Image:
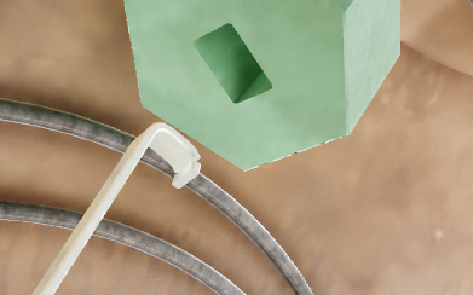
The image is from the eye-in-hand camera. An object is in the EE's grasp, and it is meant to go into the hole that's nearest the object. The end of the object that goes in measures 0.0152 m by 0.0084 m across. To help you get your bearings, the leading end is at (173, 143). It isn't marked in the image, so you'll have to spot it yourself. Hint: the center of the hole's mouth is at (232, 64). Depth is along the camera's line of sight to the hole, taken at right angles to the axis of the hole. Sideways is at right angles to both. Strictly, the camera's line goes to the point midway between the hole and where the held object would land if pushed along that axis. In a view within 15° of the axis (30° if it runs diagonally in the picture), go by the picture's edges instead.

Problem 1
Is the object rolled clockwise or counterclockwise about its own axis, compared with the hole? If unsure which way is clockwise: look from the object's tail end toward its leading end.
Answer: counterclockwise
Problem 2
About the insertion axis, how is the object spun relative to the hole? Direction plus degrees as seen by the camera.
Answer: CCW 13°
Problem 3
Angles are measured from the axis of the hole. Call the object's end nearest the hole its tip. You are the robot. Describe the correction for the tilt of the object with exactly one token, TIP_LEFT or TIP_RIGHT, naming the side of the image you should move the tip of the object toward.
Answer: TIP_RIGHT
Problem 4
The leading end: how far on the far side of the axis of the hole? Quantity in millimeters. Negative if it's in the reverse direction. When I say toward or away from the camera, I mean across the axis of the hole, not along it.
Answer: 2
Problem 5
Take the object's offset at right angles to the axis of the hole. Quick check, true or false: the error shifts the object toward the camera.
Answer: False
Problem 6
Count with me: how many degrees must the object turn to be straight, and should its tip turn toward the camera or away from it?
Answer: 3 degrees, away from the camera.
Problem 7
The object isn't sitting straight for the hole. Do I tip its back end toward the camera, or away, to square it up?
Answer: Toward
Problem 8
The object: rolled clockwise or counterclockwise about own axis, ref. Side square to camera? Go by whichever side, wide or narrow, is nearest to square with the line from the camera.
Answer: clockwise
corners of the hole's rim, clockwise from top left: (191, 41), (230, 21), (274, 87), (234, 104)
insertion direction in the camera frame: [0.54, -0.60, 0.59]
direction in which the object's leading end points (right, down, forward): [0.48, -0.69, 0.55]
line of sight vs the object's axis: 48°
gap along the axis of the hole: 32 mm
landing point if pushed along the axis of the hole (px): (231, 72)
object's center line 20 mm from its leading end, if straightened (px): (131, 194)
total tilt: 7°
